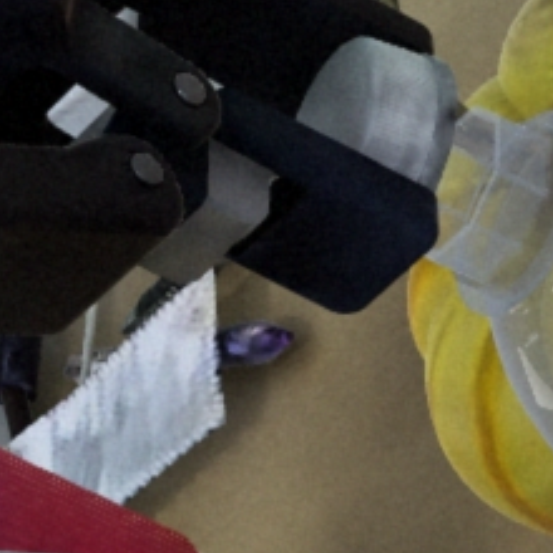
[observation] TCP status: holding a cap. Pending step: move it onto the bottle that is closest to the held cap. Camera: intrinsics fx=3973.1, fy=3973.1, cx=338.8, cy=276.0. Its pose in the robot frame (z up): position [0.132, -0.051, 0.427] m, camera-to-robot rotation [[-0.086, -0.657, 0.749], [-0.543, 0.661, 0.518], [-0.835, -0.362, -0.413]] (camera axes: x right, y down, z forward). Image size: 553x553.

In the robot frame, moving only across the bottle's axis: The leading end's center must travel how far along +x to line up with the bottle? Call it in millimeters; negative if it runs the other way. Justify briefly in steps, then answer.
Move toward the bottom of the picture ≈ 0.2 mm, along [-0.54, 0.84, 0.00]
Move to the far side ≈ -0.7 mm, along [0.84, 0.54, 0.00]
x: 0.2 × -0.54 + -0.7 × 0.84 = -0.7 mm
So: -0.7

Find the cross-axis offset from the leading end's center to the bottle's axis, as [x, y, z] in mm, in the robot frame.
[-0.7, -0.2, 0.0]

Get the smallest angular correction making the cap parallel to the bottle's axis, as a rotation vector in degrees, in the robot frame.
[4, 0, 0]

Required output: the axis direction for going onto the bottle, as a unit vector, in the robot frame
[0.00, 0.00, -1.00]

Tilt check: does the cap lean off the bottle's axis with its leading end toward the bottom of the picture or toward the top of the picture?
up

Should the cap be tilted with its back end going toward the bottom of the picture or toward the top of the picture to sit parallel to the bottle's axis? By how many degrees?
up, 4°

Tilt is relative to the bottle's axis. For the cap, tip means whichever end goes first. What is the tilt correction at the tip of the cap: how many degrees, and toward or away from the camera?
2° away from the camera
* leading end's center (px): (405, 158)
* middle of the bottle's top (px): (454, 182)
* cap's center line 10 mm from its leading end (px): (342, 135)
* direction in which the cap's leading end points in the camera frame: [0.87, 0.31, 0.37]
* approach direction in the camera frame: [0.84, 0.36, 0.41]
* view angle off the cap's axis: 68°
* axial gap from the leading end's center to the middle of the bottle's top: 7.9 mm
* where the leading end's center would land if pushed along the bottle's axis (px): (453, 180)
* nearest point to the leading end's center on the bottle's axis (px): (407, 160)
